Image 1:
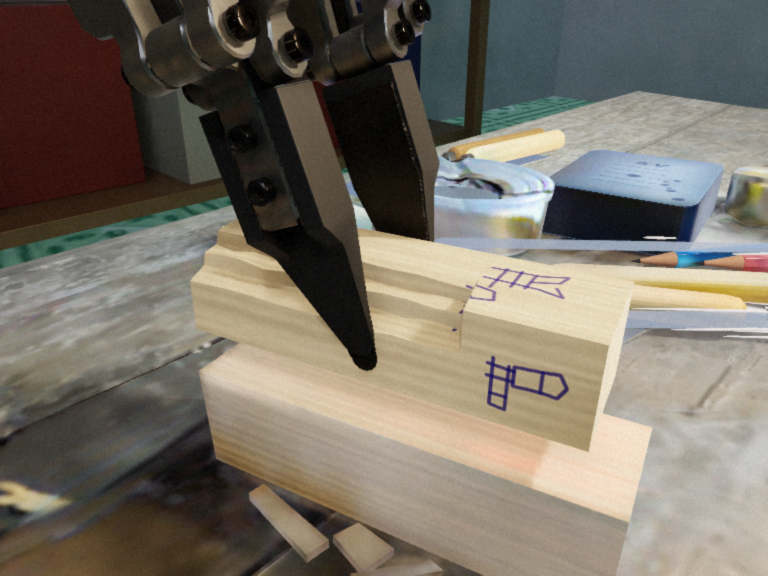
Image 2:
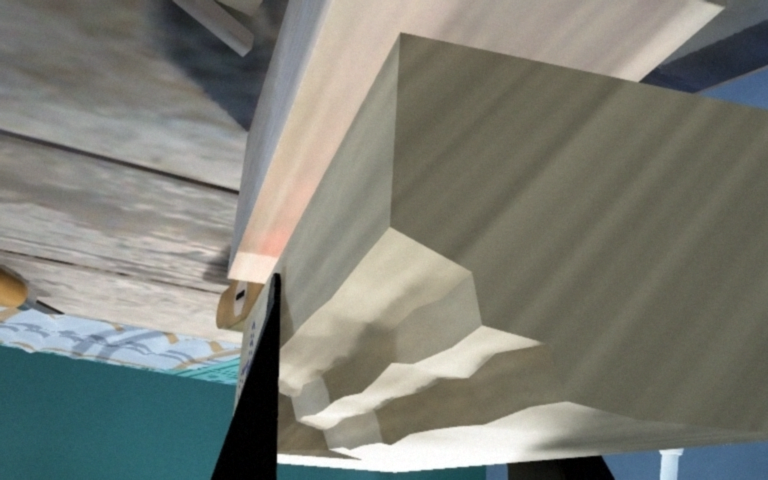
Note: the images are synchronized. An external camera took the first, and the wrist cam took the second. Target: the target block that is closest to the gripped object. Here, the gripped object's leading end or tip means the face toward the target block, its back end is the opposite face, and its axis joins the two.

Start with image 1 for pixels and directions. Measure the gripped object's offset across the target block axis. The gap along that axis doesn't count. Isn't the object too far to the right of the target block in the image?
No
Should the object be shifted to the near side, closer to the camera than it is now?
Yes
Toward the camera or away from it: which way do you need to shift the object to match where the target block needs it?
Toward
